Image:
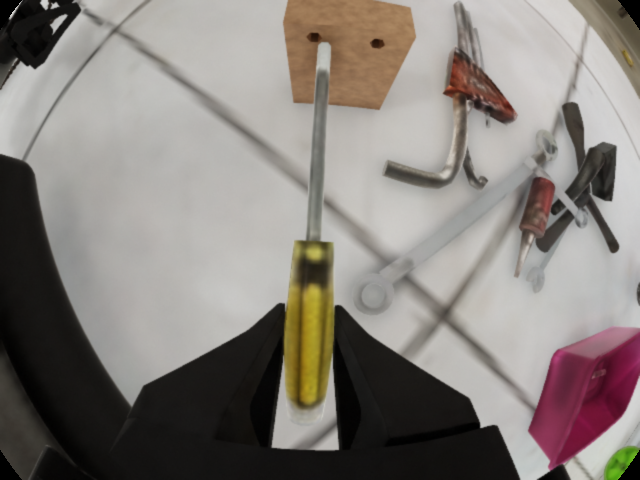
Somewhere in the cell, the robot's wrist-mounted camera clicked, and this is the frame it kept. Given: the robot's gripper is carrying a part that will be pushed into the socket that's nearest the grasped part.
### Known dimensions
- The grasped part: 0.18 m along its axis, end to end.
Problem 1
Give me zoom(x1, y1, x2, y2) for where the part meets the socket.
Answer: zoom(280, 20, 380, 120)
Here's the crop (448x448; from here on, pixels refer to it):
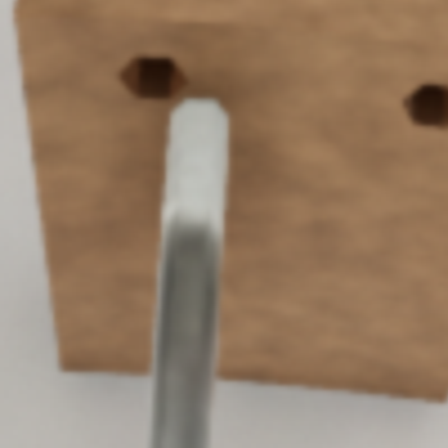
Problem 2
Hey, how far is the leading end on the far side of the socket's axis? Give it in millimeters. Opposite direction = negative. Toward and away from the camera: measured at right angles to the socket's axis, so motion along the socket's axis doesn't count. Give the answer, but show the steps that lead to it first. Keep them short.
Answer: Leading end at (199, 114), socket at (153, 78)
Gap along the axis ≈ 2.0 mm
Pushed straight in, it lands at (200, 102)
Its miss has a component of 20.8 px away from the camera
Scale that way ≈ 5.72 px/mm
Offset = 20.8 / 5.72 = 3.6 mm
So: 3.6
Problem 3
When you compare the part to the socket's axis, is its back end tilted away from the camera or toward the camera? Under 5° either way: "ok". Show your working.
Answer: If it were straight, the part would be seen about 47° from end-on
It's seen about 46° from end-on
Its back end leans 47 - 46 = 1° toward the camera, so its leading end points away from the camera
So: ok
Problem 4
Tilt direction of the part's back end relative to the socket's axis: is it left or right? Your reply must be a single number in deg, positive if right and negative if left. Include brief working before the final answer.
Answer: Leading end at (199, 114)
30 mm back along its center line: (185, 319)
If it were straight, that would be at (184, 322)
The difference has a component of 1.0 px right
At about 9.97 px/mm, that's 1.0 / 9.97 = 0.1 mm
Its back end leans asin(0.1 / 30) = 0° that way
So: 0
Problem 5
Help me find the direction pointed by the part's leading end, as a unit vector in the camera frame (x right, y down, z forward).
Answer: [0.06, -1.00, 0.03]
